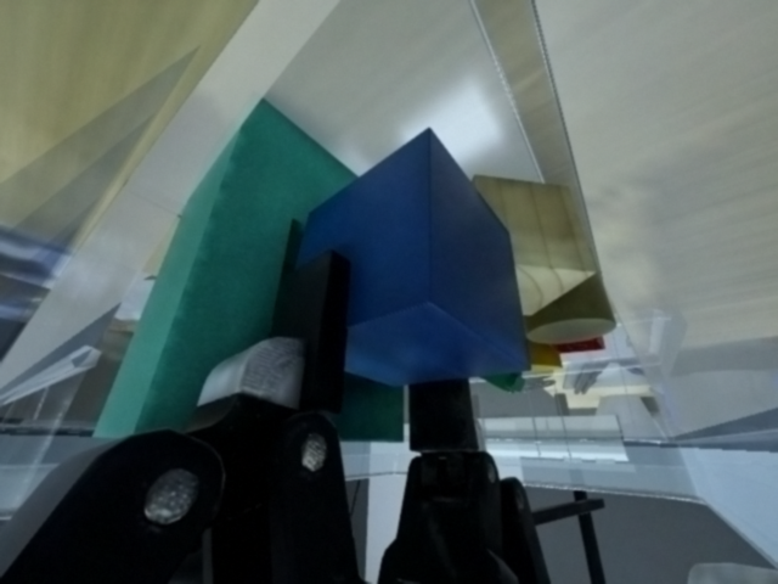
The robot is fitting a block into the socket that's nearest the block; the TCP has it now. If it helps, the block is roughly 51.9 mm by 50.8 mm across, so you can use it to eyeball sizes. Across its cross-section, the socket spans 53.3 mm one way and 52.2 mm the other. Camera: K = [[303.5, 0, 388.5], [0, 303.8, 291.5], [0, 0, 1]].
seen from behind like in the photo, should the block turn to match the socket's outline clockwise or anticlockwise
anticlockwise
